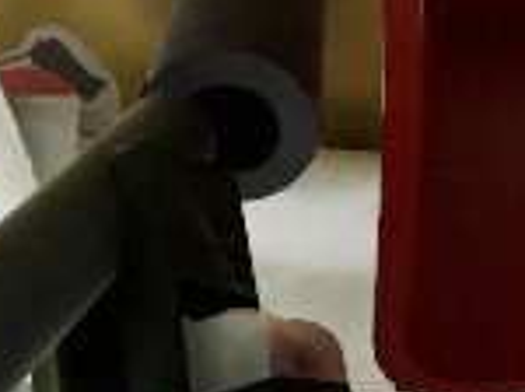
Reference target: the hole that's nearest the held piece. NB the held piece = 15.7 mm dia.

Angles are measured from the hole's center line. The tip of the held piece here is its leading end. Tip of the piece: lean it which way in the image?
Left
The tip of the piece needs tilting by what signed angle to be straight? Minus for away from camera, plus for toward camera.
+7°
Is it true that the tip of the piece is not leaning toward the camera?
Yes
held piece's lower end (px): (175, 132)
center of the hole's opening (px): (226, 130)
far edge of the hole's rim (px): (215, 172)
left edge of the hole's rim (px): (173, 117)
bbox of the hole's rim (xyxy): [172, 84, 281, 174]
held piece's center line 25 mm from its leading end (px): (113, 196)
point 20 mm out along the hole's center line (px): (211, 201)
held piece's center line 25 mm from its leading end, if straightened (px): (146, 225)
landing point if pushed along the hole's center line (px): (180, 116)
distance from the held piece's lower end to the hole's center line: 8.4 mm
